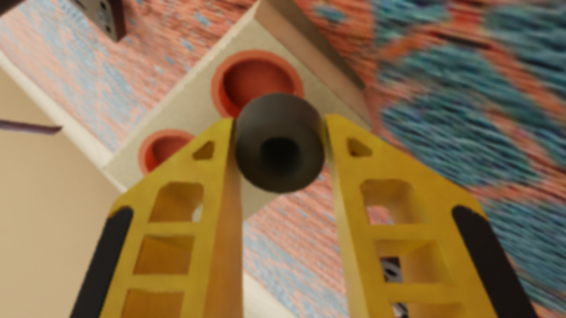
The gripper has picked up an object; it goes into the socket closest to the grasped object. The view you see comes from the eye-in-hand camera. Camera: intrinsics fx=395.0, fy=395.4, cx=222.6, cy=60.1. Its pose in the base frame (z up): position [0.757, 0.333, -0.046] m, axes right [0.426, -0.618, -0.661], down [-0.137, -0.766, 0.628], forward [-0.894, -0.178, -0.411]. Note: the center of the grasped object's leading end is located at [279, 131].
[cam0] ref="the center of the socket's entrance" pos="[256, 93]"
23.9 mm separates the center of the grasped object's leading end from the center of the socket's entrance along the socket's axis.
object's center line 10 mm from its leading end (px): [279, 150]
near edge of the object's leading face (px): [286, 91]
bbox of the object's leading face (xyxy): [235, 91, 324, 168]
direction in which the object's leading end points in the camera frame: [0.13, -0.34, 0.93]
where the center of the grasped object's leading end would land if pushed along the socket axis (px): [283, 94]
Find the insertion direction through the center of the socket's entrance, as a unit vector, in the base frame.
[-0.69, 0.01, -0.73]
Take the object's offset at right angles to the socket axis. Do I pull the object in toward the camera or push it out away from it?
Push it out away from the camera, 1.7 mm.
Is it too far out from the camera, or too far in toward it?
Too far in toward the camera, 1.7 mm.
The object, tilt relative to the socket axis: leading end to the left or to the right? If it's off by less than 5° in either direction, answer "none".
none
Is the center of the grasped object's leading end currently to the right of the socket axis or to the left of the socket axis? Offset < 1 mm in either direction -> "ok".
right
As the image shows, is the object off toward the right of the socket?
Yes
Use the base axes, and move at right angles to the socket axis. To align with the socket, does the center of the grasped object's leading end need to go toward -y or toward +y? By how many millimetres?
+y, 5.3 mm
